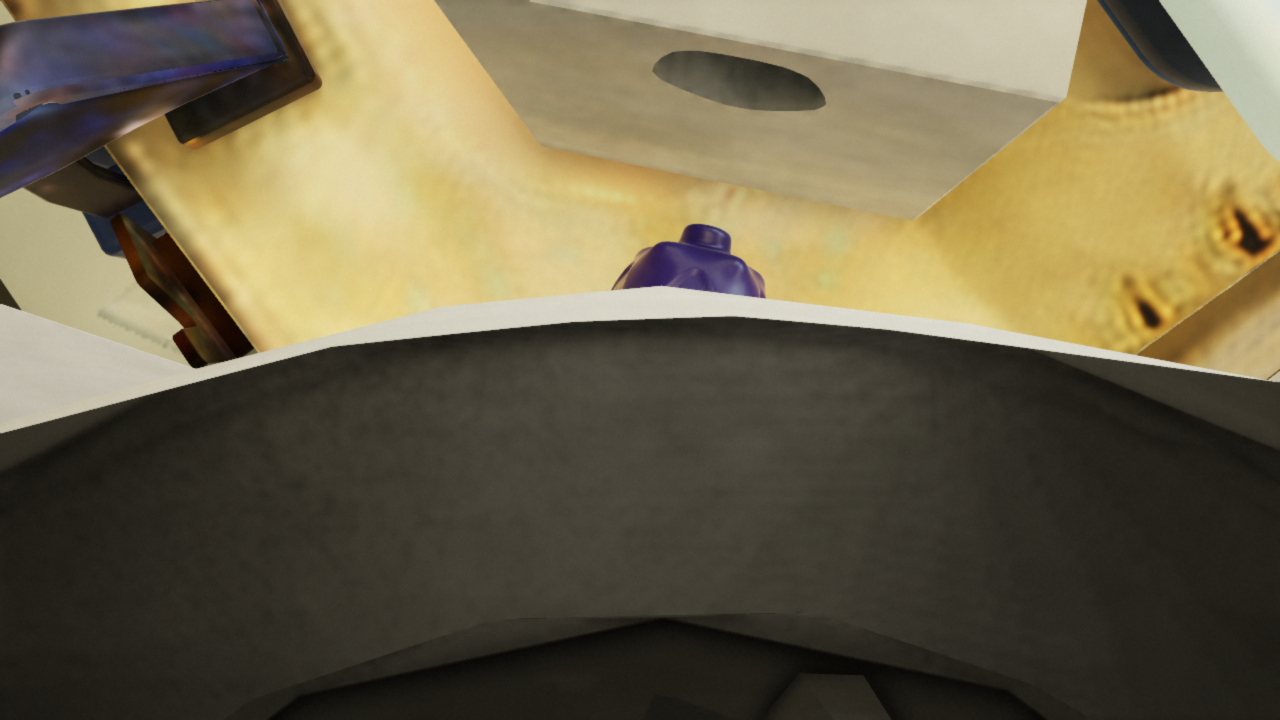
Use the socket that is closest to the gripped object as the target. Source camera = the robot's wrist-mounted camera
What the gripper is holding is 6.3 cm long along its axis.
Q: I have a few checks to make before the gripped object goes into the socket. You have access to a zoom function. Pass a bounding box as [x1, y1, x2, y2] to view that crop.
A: [530, 0, 960, 430]
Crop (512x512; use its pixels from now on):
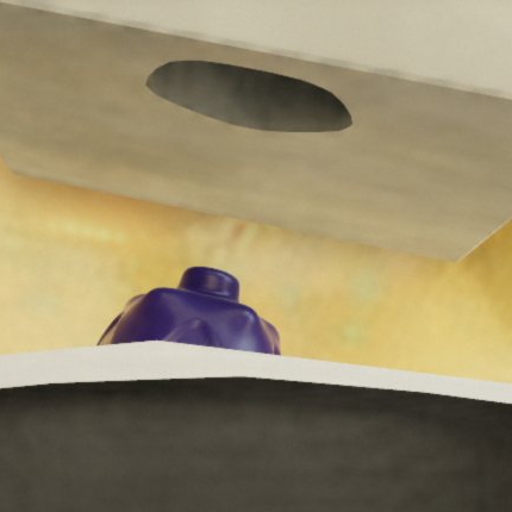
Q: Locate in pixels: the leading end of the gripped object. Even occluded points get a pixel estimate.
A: (213, 269)
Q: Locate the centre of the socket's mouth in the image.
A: (248, 99)
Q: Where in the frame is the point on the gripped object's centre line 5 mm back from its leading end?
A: (204, 310)
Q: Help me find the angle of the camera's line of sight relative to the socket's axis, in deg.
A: 74
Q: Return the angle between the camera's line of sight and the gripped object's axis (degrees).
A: 79
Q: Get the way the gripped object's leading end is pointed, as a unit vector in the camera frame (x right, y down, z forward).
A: [0.23, -0.97, 0.05]
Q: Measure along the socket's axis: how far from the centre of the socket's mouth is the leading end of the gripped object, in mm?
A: 21.5 mm
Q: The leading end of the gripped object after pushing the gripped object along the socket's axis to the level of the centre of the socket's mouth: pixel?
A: (251, 95)
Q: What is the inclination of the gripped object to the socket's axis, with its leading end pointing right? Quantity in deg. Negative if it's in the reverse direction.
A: 1
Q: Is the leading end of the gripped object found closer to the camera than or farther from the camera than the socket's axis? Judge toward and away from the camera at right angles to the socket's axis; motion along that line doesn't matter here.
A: closer
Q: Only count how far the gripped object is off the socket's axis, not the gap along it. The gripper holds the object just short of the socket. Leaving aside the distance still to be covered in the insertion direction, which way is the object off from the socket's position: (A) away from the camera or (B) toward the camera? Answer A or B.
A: B
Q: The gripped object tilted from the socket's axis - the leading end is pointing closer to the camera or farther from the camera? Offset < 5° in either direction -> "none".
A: none
